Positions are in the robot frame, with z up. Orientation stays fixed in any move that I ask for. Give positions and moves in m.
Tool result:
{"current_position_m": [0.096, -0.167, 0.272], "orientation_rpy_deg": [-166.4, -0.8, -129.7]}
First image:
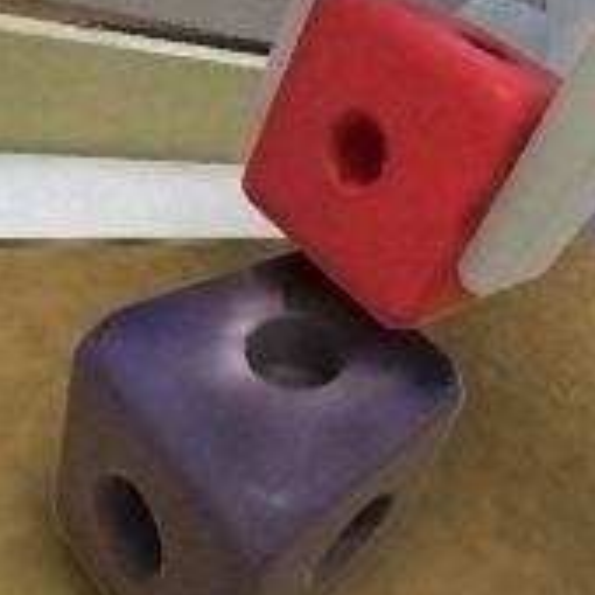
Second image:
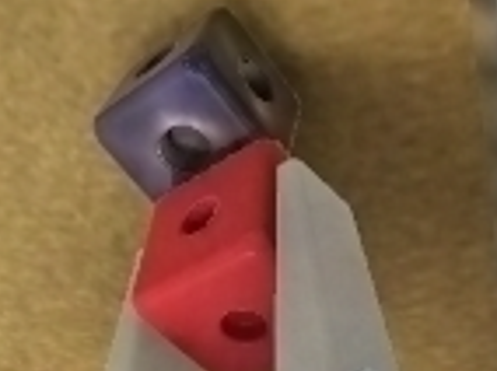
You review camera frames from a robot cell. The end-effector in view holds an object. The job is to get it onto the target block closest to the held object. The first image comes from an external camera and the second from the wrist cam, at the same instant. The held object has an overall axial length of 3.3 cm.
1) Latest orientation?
[-166.4, -0.8, -129.7]

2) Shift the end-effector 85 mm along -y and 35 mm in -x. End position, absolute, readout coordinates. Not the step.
[0.061, -0.252, 0.272]

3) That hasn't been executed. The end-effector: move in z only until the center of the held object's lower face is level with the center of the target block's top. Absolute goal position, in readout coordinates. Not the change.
[0.096, -0.167, 0.267]
